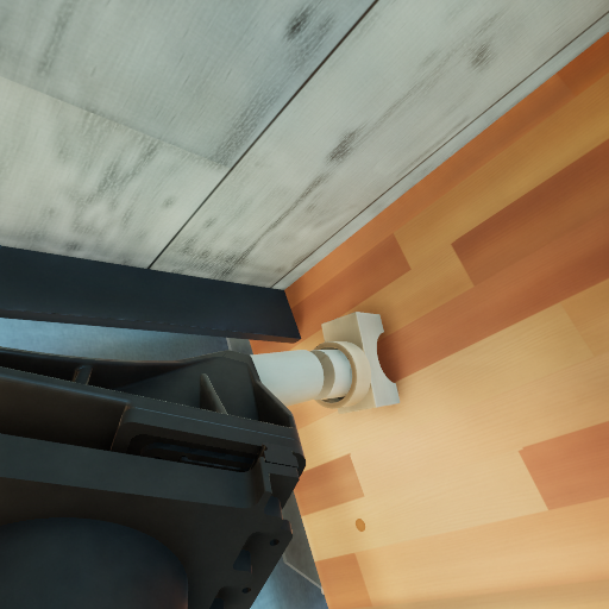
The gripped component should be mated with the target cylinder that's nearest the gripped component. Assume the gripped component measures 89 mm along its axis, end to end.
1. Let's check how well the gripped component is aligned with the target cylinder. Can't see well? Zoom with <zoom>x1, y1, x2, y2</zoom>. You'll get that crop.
<zoom>240, 310, 370, 440</zoom>
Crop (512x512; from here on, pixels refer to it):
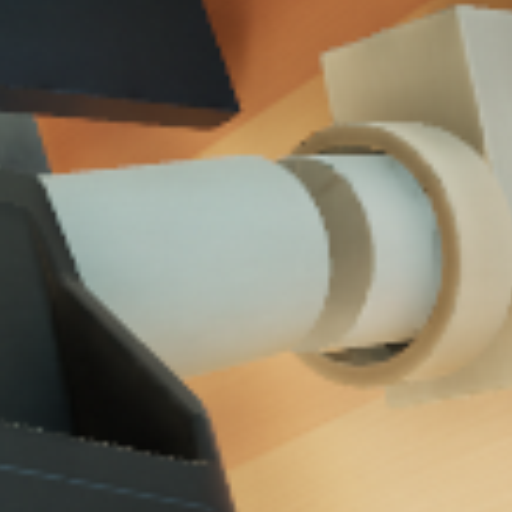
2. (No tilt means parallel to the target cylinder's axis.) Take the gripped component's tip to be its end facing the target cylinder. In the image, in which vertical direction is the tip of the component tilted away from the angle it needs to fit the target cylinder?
Up
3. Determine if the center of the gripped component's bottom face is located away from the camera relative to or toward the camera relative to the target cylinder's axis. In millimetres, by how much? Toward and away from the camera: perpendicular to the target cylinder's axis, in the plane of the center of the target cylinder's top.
away, 0.5 mm
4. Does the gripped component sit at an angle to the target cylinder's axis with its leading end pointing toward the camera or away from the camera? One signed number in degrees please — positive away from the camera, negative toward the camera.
1
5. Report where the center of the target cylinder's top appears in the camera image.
(297, 253)
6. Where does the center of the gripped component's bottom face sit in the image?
(251, 255)
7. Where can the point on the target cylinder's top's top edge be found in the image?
(289, 154)
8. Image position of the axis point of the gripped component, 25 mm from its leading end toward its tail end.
(128, 277)
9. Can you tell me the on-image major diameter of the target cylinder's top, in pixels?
199 px
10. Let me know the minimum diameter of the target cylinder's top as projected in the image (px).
148 px
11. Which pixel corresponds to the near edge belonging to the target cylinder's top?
(375, 248)
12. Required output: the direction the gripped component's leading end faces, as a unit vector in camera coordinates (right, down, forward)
[0.65, 0.01, 0.76]
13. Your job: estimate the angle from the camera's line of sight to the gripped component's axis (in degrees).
41 degrees
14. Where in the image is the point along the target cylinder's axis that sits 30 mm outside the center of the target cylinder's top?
(151, 264)
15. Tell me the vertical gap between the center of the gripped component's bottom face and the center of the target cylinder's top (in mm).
9.4 mm
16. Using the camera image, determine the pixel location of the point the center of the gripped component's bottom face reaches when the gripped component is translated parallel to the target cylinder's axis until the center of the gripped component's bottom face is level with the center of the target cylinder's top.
(294, 252)
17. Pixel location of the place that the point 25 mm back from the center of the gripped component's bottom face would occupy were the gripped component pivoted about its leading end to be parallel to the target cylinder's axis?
(124, 264)
